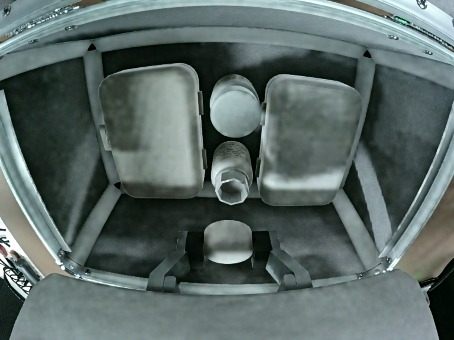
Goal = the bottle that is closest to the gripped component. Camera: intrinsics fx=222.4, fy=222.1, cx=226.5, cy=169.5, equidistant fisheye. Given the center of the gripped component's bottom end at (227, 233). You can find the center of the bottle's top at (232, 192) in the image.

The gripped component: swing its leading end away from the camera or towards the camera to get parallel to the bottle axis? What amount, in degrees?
Away, 8°
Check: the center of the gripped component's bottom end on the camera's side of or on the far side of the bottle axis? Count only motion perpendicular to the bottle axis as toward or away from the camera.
Far side
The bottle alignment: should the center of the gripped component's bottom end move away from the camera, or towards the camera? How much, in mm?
Towards, 7.1 mm
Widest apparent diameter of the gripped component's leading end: 47 px
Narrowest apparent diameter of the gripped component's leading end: 26 px
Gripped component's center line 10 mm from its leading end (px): (228, 247)
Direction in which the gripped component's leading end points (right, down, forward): [-0.01, -0.65, 0.76]
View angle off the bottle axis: 38°
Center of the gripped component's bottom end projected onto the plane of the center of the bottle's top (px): (228, 199)
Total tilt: 8°
